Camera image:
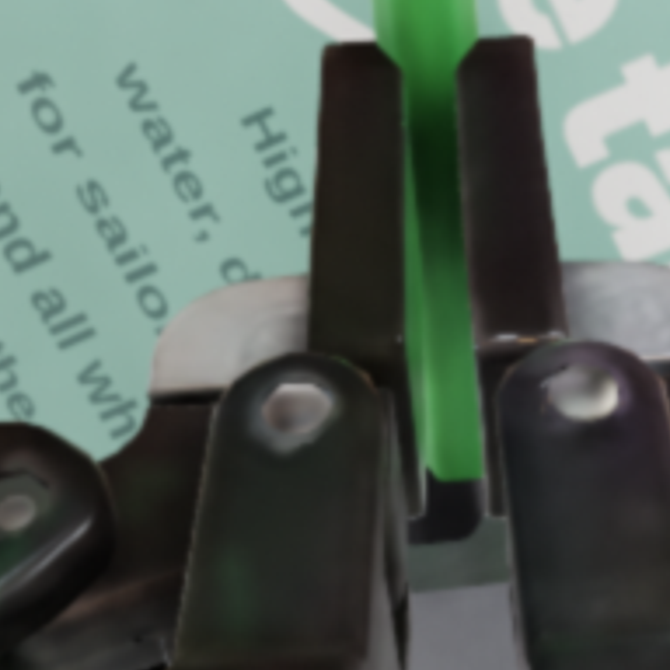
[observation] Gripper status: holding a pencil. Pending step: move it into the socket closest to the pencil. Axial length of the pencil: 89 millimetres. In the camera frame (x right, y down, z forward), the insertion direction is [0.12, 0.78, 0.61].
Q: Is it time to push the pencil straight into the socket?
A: No. Swing the pencil's back end 4.8° to the left, pivoting on its leading end. Shift the pencil 3.5 mm to the left and 1.7 mm nearer to the camera. Then guide it straight in.
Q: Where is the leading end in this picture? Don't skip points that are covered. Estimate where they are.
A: (461, 453)
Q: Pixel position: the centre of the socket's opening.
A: (437, 501)
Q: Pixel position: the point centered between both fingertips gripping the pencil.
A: (435, 122)
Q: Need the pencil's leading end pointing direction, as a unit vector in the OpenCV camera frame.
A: [0.04, 0.80, 0.60]
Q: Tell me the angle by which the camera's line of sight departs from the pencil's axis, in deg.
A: 44.7°
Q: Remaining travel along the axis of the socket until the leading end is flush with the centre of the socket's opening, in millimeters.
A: 4.4 mm
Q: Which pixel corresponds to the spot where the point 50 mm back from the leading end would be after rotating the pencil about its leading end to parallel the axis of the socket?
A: (380, 52)
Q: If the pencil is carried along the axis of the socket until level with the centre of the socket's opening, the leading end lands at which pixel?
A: (467, 482)
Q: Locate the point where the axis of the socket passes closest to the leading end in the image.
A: (431, 472)
